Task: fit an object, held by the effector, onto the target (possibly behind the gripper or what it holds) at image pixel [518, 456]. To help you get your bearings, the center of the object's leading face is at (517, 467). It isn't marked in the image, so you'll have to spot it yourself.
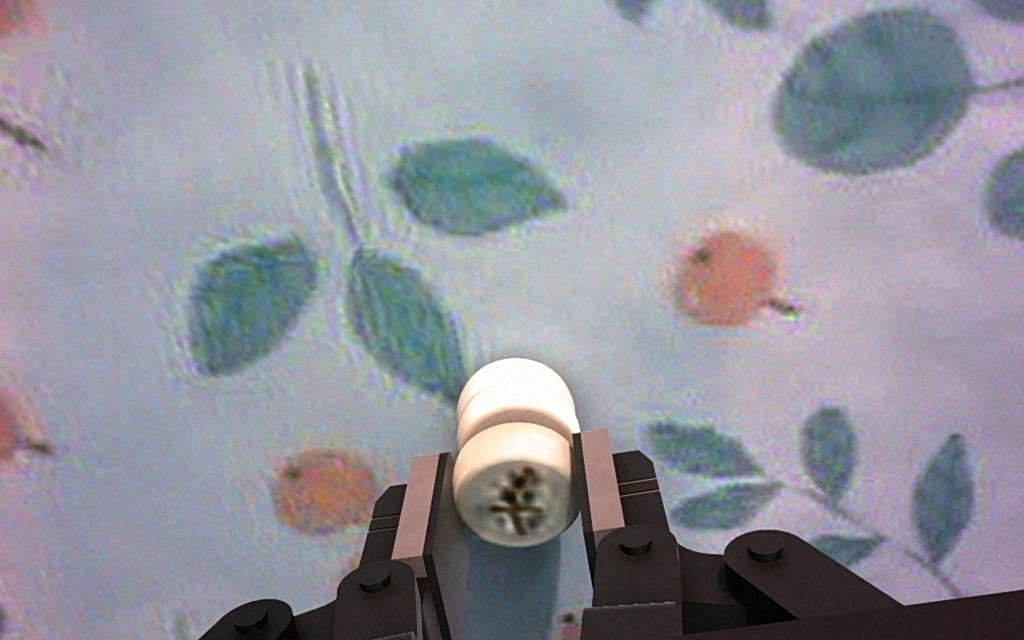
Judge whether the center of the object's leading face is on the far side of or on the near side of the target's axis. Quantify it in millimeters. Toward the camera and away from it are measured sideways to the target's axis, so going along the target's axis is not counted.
0.2 mm to the far side
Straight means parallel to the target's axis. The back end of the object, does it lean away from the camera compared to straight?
Yes
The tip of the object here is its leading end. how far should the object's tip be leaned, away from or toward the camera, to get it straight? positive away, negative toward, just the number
+8°
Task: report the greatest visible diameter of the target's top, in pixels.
121
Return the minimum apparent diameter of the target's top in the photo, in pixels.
102
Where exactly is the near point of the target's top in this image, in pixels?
(518, 402)
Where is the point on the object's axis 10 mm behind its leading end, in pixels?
(518, 504)
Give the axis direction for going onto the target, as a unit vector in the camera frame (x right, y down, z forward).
[0.00, -0.44, 0.90]
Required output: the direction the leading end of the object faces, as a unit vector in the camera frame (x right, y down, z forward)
[-0.02, -0.56, 0.83]
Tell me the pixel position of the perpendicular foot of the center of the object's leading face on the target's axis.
(519, 466)
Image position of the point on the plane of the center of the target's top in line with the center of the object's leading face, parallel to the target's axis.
(517, 456)
